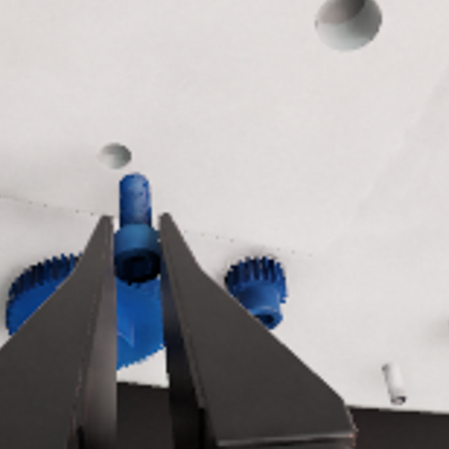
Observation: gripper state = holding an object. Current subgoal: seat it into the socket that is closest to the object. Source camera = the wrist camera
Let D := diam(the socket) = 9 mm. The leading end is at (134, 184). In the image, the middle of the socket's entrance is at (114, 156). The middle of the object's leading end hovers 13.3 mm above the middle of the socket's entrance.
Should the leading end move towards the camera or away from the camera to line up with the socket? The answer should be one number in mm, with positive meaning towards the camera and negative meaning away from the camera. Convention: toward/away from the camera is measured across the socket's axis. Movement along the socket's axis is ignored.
-2.0

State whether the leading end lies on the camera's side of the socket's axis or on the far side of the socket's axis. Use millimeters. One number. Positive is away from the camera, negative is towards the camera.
-2.0
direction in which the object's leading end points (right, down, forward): [-0.05, -0.72, 0.69]
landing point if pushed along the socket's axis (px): (134, 151)
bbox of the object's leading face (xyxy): [118, 172, 150, 196]
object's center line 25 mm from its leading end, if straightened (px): (133, 258)
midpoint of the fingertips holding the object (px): (138, 236)
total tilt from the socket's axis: 1.8°
